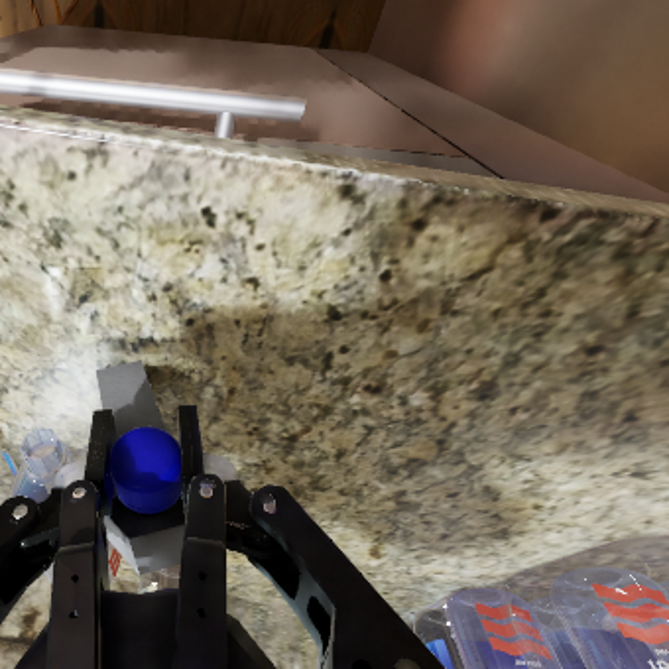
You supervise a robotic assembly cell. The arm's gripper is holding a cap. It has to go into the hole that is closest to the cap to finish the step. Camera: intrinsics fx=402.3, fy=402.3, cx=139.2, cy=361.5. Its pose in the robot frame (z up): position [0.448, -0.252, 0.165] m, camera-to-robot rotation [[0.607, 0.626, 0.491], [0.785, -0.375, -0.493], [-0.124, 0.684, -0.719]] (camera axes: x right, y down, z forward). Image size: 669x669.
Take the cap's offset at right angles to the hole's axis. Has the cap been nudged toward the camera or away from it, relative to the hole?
Toward it
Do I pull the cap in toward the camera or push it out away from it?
Push it out away from the camera, 1.5 mm.
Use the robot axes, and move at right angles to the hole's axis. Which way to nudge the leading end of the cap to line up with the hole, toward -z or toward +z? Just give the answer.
-z
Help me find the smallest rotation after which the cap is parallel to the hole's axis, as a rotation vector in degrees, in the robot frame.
[-1, -2, 0]
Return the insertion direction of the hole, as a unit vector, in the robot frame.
[0.85, -0.52, 0.00]
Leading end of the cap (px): (149, 480)
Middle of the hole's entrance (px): (148, 479)
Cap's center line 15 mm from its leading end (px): (146, 461)
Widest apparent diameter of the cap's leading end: 70 px
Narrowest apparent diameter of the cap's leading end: 63 px
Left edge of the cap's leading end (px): (115, 486)
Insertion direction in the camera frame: [0.11, 0.73, 0.68]
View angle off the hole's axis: 31°
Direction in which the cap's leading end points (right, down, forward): [0.11, 0.71, 0.70]
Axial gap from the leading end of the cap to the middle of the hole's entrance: 1.9 mm
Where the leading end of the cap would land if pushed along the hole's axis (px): (150, 482)
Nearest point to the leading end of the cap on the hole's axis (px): (148, 477)
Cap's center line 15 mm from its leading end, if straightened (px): (146, 460)
